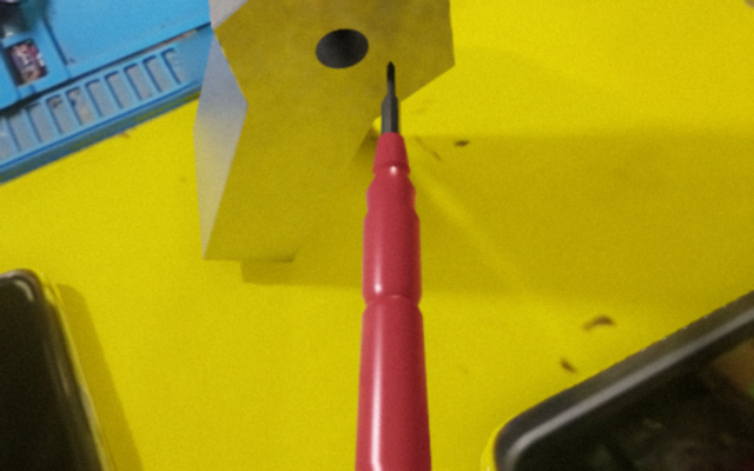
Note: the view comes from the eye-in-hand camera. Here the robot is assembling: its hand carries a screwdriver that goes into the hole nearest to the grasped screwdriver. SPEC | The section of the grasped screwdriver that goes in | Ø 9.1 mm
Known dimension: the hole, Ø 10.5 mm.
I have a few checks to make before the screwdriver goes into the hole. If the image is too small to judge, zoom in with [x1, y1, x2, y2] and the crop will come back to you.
[270, 0, 480, 210]
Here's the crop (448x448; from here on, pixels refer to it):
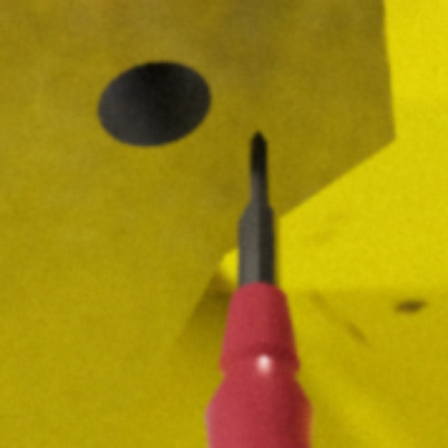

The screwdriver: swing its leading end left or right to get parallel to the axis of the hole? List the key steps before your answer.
Leading end at (258, 130)
30 mm back along its center line: (259, 395)
If it were straight, that would be at (327, 387)
The difference has a component of 67.4 px left
At about 11.95 px/mm, that's 67.4 / 11.95 = 5.6 mm
Its tail end leans asin(5.6 / 30) = 11° that way, so its leading end points right
So: left

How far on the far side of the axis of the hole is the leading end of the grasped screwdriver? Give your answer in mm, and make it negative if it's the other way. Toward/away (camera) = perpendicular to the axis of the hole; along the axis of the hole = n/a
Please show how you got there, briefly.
Leading end at (258, 130), hole at (154, 105)
Gap along the axis ≈ 2.0 mm
Pushed straight in, it lands at (254, 115)
Its miss has a component of 34.0 px away from the camera
Scale that way ≈ 7.75 px/mm
Offset = 34.0 / 7.75 = 4.4 mm
So: 4.4
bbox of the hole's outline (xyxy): [97, 61, 211, 147]
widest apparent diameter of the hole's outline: 115 px
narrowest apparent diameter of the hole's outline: 84 px
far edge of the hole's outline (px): (165, 144)
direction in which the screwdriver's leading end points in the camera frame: [0.00, -0.86, 0.51]
